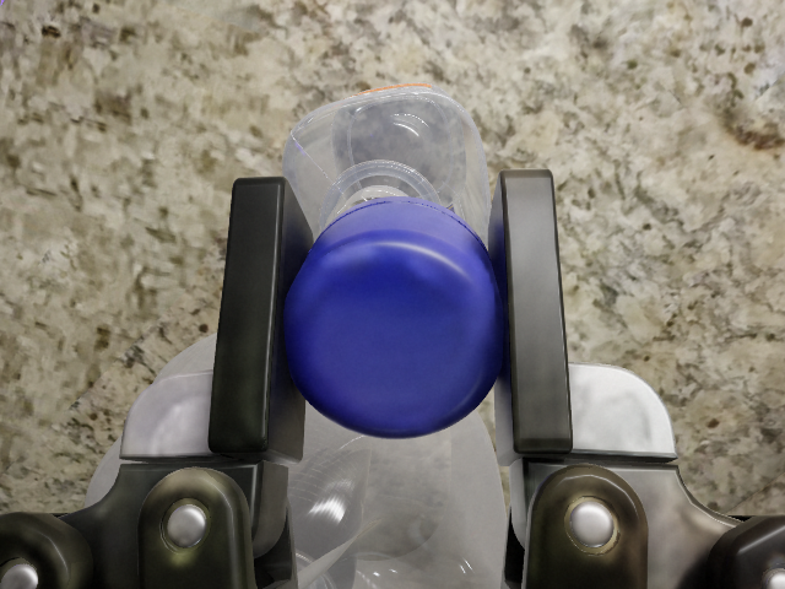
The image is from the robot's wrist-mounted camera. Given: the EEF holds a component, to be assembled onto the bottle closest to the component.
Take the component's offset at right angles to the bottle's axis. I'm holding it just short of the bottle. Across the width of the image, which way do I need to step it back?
To the left.

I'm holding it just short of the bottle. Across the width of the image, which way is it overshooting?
To the right.

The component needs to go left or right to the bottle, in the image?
Left

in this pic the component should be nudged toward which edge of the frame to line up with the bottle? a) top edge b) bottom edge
b

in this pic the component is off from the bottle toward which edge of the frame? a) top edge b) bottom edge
a
